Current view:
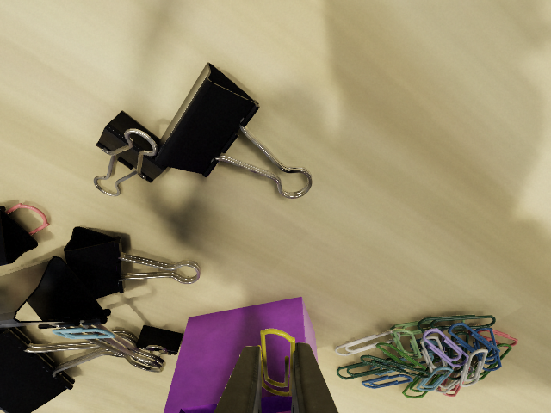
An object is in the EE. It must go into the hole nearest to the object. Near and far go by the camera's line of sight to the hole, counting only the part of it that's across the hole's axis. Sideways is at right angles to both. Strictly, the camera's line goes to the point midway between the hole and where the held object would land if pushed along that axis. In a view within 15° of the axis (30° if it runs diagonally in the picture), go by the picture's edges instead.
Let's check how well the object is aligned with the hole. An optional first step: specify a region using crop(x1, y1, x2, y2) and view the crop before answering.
crop(190, 293, 310, 413)
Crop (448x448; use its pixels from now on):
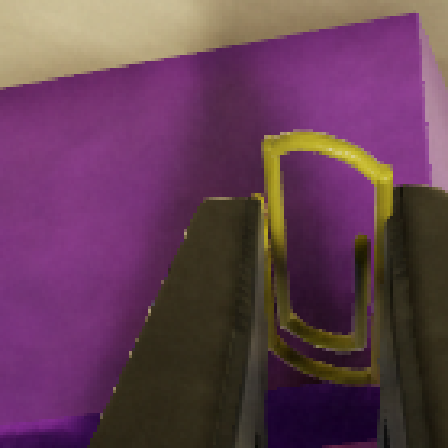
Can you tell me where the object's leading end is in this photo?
[323, 375]
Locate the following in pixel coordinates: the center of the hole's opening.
[304, 416]
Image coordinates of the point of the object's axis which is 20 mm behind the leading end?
[320, 275]
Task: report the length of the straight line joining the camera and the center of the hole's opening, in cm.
12.8 cm
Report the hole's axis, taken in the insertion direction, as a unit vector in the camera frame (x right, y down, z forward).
[0.28, 0.79, 0.55]
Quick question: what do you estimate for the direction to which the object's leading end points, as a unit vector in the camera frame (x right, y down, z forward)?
[0.01, 0.77, 0.64]
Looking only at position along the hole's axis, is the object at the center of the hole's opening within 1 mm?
Yes
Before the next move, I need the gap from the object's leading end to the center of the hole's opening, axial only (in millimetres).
0.9
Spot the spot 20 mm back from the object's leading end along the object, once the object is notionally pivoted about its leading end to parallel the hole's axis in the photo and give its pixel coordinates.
[256, 260]
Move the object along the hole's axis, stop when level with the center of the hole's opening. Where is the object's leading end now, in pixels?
[326, 379]
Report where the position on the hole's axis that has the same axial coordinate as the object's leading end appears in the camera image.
[301, 411]
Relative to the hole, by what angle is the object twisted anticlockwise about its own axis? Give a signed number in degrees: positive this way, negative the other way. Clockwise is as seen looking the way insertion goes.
-17
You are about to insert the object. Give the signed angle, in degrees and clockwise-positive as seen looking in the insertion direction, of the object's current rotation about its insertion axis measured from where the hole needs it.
+17°
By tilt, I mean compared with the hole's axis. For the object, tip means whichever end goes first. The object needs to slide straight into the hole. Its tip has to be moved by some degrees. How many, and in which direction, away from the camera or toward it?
12 degrees, toward the camera.
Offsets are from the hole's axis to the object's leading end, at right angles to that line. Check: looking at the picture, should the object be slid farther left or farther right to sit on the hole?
Farther left
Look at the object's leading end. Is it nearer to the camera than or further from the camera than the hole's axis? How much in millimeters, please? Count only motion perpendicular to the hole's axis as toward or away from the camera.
1.3 mm further
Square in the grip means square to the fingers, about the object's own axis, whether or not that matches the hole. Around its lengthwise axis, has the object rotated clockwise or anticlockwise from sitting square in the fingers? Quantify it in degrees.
17° clockwise
